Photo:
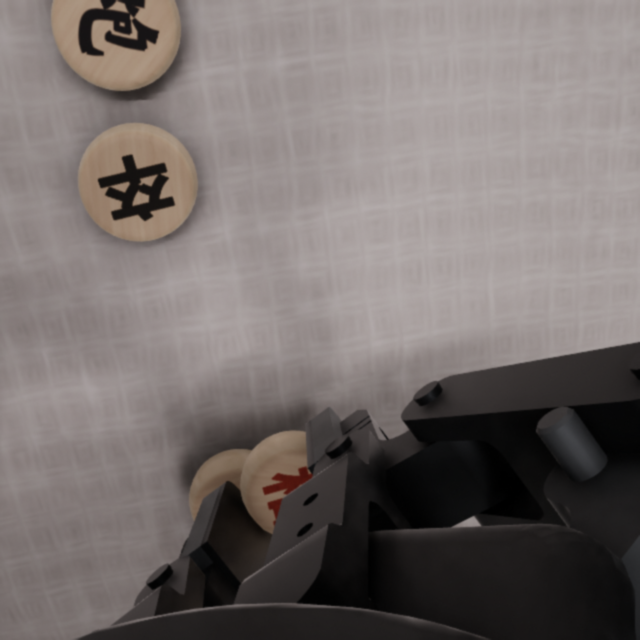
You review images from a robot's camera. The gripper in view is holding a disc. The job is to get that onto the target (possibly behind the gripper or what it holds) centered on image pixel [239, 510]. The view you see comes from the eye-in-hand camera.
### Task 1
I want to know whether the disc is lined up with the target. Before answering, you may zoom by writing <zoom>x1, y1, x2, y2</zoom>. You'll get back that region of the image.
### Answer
<zoom>100, 270, 450, 620</zoom>
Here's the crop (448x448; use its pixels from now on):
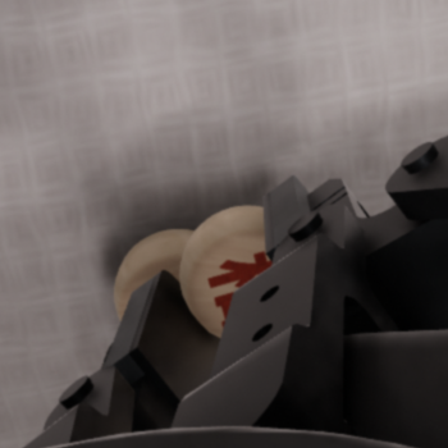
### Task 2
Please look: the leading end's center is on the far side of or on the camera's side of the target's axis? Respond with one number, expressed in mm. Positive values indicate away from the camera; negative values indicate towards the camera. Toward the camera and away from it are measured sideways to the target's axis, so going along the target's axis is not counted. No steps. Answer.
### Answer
-10
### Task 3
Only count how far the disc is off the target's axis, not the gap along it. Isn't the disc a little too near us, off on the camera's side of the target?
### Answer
Yes
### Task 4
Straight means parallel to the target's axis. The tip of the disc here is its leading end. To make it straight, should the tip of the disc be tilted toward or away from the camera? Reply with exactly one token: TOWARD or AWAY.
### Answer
TOWARD
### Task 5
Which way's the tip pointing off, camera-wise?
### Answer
Away from the camera.
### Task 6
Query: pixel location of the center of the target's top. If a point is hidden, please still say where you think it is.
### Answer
(178, 307)
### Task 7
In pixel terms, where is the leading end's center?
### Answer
(243, 259)
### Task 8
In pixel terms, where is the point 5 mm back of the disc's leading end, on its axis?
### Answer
(247, 272)
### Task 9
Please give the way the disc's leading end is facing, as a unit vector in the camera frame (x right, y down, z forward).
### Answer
[-0.16, -0.30, 0.94]
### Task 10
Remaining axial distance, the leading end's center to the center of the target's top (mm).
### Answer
3 mm
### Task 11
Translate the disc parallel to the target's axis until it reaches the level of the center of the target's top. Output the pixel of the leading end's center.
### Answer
(242, 251)
